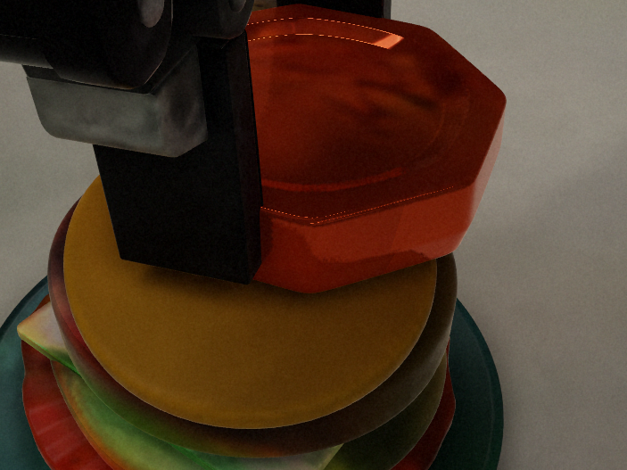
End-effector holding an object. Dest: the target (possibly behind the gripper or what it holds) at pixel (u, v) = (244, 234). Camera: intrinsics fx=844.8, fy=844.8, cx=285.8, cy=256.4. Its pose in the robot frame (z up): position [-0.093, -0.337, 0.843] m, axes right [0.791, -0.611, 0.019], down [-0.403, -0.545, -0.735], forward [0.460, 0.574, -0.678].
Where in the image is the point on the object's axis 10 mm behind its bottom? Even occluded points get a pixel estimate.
[305, 118]
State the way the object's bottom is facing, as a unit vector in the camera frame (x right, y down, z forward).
[-0.01, 0.74, 0.68]
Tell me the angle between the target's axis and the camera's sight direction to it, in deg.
49 degrees
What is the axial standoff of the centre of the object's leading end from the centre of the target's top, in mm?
0.6 mm
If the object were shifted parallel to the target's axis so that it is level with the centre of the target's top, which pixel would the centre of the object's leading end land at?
[304, 168]
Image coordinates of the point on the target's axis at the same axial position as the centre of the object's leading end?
[244, 232]
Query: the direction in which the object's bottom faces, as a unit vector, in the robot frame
[0.00, -0.01, -1.00]
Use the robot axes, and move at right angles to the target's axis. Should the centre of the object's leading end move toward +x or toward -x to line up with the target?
-x
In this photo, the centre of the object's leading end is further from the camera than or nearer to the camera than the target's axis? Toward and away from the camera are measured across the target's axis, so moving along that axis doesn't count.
further
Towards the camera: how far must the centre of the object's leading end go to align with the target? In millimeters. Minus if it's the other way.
18.0
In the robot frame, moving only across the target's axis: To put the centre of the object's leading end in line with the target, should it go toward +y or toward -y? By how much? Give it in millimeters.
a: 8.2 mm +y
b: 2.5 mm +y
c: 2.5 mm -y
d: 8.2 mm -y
d
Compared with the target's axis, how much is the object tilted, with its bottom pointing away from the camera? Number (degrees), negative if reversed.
0
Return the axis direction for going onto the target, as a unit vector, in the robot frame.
[0.00, 0.00, -1.00]
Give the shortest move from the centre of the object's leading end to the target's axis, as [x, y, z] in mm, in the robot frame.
[-18.9, -8.2, 0.0]
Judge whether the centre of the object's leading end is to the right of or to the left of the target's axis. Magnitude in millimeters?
right, 10.0 mm
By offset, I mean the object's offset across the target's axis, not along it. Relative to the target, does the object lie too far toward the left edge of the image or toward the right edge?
It lies too far toward the right edge.
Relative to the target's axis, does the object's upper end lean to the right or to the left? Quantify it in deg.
0 degrees
